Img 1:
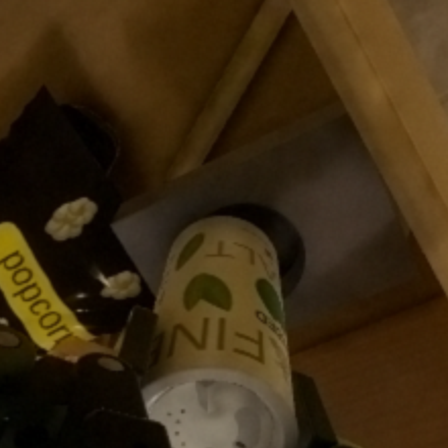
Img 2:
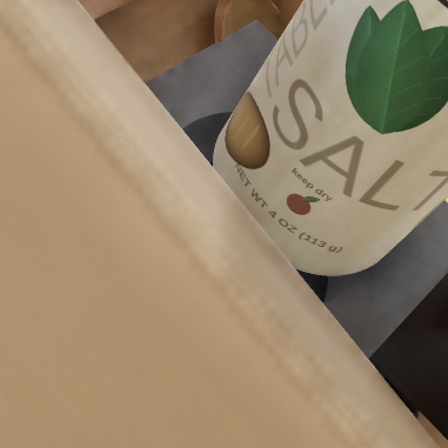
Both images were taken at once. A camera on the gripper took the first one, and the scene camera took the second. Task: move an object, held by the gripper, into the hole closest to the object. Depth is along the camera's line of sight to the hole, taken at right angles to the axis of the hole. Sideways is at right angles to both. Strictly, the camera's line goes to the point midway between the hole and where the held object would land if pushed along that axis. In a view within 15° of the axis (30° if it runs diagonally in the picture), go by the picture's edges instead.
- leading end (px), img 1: (223, 264)
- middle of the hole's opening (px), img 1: (245, 260)
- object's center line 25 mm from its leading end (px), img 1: (220, 297)
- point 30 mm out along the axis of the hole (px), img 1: (246, 299)
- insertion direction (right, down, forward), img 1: [-0.05, -0.43, 0.90]
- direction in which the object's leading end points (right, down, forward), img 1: [-0.03, -0.44, 0.90]
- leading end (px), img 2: (302, 191)
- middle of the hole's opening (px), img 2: (268, 203)
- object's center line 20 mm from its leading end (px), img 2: (353, 130)
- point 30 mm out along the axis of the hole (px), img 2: (343, 108)
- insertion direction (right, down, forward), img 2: [-0.32, 0.50, 0.80]
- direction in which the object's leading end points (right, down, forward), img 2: [-0.33, 0.52, 0.79]
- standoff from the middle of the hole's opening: 1.0 mm
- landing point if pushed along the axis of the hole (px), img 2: (300, 194)
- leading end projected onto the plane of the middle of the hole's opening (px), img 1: (223, 263)
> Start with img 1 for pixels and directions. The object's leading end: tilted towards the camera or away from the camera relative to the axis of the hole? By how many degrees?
1 deg towards
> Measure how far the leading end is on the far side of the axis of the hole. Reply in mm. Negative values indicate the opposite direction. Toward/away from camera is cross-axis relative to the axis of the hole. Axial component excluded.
+1.3
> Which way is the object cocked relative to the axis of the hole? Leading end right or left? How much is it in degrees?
1 deg right
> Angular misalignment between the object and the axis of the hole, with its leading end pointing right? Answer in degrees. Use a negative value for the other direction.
+1
